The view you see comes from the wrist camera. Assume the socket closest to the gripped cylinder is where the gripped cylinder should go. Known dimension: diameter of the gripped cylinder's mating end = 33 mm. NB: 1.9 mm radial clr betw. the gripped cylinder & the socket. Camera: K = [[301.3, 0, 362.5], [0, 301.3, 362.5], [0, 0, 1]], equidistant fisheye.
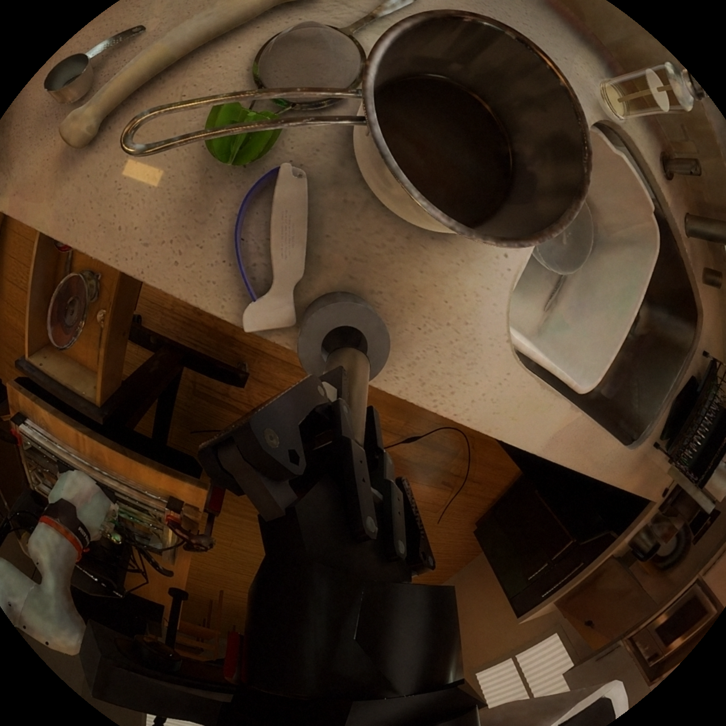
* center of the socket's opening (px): [344, 348]
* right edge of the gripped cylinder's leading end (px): [370, 361]

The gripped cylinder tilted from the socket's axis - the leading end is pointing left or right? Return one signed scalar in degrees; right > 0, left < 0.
16

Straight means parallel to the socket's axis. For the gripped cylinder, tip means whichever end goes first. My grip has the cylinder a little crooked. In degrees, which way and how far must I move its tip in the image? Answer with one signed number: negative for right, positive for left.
16°
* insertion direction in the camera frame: [-0.16, -0.40, 0.90]
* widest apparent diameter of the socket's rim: 47 px
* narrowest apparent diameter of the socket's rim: 44 px
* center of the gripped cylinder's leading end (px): [348, 364]

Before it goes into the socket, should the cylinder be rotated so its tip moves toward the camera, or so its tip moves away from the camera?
It should be rotated so its tip moves away from the camera.

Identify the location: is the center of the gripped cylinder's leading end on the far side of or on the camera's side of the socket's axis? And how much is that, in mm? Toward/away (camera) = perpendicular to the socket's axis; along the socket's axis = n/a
far side, 6.9 mm

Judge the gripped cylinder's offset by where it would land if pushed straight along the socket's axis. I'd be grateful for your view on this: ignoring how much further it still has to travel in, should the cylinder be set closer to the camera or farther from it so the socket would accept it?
closer
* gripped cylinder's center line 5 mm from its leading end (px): [347, 368]
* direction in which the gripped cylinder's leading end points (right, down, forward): [0.07, -0.58, 0.81]
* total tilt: 18°
